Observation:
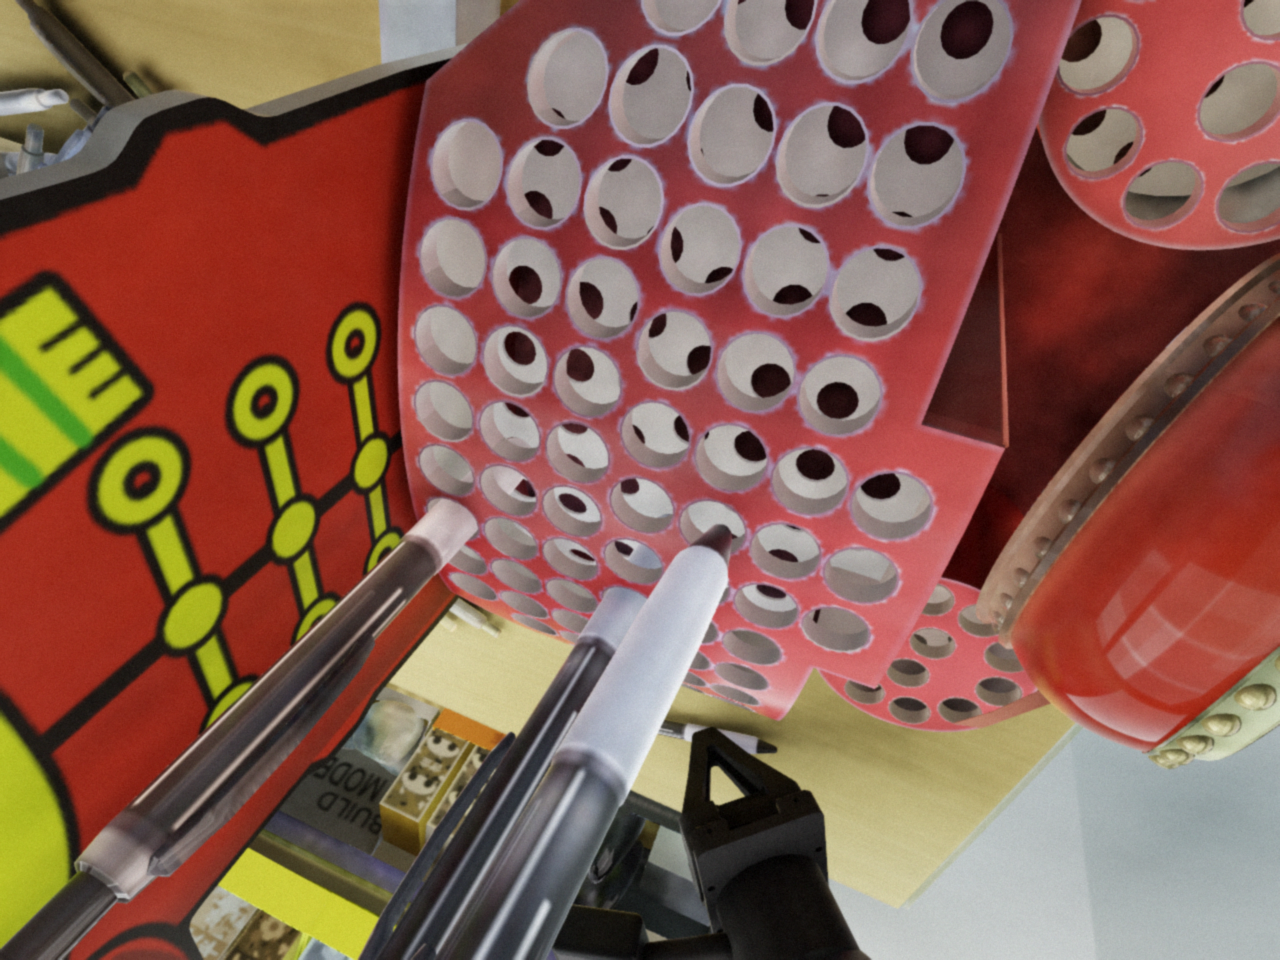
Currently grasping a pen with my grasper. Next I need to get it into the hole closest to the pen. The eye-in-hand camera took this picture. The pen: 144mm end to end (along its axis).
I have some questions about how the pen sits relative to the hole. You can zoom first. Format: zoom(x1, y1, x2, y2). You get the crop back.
zoom(630, 420, 830, 620)
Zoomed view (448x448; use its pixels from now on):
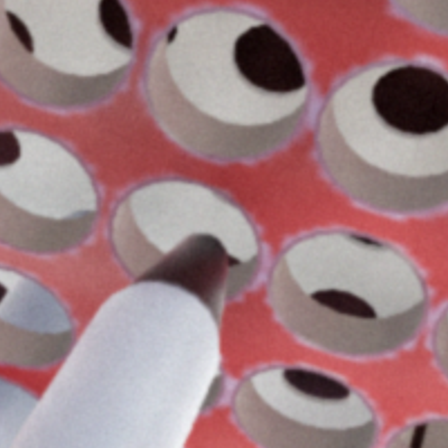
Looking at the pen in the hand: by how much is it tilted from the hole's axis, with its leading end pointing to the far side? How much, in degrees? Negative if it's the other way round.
2
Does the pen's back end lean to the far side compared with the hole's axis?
no
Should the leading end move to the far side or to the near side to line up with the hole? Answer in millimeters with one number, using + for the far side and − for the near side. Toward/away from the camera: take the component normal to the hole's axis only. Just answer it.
2.7
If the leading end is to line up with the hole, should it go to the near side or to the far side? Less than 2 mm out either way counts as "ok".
far side
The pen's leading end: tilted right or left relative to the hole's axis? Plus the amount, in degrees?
right, 3°
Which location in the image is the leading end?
(208, 245)
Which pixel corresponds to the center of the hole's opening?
(183, 241)
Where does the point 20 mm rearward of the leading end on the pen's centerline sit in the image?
(129, 392)
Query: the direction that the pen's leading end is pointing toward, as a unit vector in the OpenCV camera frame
[0.38, -0.50, 0.78]
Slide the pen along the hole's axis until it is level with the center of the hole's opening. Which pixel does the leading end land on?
(215, 229)
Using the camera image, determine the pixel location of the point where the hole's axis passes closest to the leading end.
(176, 257)
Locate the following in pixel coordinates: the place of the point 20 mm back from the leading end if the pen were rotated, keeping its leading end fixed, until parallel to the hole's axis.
(139, 406)
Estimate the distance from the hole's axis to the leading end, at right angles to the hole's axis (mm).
3.4 mm
